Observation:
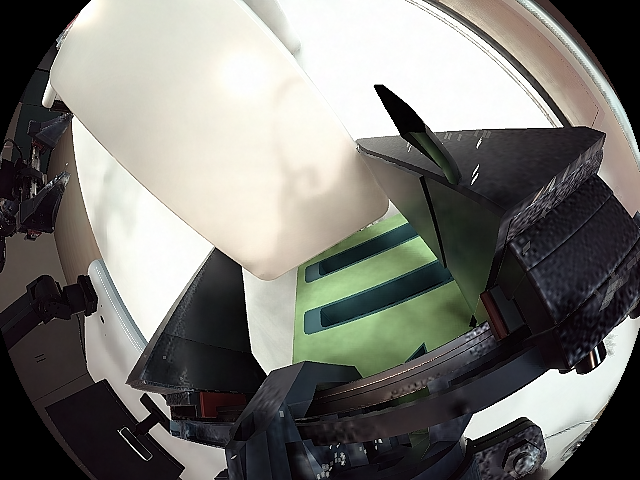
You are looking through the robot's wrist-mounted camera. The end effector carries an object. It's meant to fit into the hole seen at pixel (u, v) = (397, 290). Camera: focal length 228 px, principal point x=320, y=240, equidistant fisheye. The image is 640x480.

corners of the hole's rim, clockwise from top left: x=320, y=308, x=467, y=247, x=479, y=264, x=320, y=328
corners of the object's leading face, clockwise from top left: x=272, y=269, x=382, y=202, x=390, y=214, x=271, y=283
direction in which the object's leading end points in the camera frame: [0.57, 0.58, 0.58]
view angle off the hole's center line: 38°
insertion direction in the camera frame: [0.48, 0.71, 0.52]
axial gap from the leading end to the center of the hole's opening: 21.8 mm
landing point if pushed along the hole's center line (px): x=342, y=272
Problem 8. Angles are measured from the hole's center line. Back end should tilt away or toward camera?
away
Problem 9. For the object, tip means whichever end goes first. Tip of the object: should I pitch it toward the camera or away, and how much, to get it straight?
Toward, 5°
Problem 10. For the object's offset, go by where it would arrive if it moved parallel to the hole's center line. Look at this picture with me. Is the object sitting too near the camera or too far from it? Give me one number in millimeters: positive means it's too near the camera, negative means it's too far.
-30.0 mm
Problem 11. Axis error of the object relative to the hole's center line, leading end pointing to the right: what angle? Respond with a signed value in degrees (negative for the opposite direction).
8
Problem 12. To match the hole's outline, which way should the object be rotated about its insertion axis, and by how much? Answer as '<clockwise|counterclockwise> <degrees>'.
clockwise 2
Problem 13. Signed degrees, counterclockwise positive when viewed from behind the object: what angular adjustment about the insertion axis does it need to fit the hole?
-2
